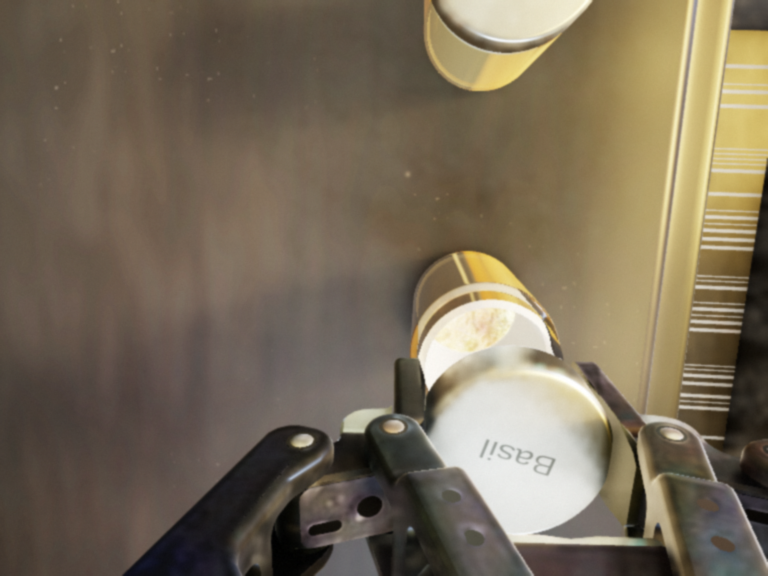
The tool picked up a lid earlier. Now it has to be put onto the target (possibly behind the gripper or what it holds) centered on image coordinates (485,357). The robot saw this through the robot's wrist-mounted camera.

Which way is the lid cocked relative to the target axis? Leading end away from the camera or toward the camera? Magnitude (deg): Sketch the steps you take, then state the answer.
Leading end at (506, 426)
10 mm back along its center line: (514, 448)
If it were straight, that would be at (512, 444)
The difference has a component of 4.7 px away from the camera
At about 4.01 px/mm, that's 4.7 / 4.01 = 1.2 mm
Its rear end leans asin(1.2 / 10) = 7° that way, so its leading end points toward the camera
Final answer: toward, 7 deg

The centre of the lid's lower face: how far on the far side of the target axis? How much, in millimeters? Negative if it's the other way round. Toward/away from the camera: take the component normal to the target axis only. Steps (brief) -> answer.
Leading end at (506, 426), target at (485, 357)
Gap along the axis ≈ 26.2 mm
Pushed straight on, it lands at (494, 389)
Its miss has a component of 32.7 px away from the camera
Scale that way ≈ 3.27 px/mm
Offset = 32.7 / 3.27 = 10.0 mm
Final answer: 10.0
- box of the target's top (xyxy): [411, 285, 559, 426]
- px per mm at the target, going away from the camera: 3.3
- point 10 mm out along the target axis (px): (489, 368)
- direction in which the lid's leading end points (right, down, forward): [0.02, -0.29, 0.96]
